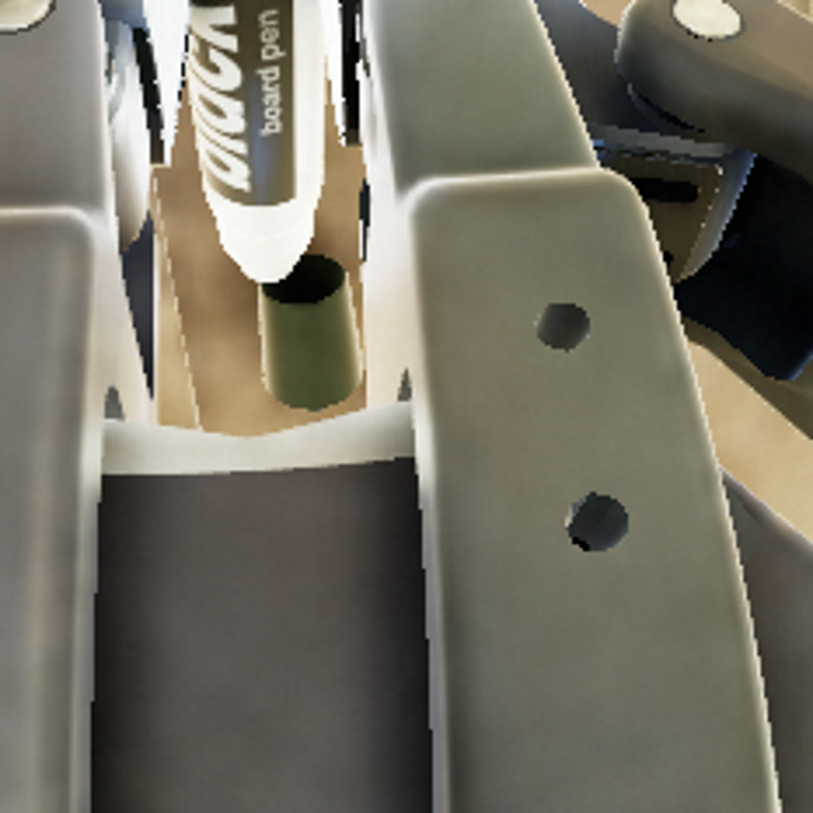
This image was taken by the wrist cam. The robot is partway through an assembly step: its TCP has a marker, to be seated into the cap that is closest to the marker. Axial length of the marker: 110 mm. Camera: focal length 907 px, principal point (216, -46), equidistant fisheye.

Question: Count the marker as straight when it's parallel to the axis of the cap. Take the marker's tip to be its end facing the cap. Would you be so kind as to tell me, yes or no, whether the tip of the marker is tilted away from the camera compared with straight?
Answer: Yes
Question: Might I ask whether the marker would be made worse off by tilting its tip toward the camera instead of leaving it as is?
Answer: No
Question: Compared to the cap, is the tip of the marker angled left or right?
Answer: Left.
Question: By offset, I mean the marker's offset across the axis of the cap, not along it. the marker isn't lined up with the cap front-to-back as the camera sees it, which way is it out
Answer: forward, toward the camera
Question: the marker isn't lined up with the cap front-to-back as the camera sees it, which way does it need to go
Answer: back, away from the camera
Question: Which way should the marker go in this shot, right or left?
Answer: It should go right.
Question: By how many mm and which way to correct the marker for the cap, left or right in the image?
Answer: 5 mm right
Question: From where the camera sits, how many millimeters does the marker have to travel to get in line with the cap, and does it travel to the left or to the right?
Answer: 5 mm, to the right
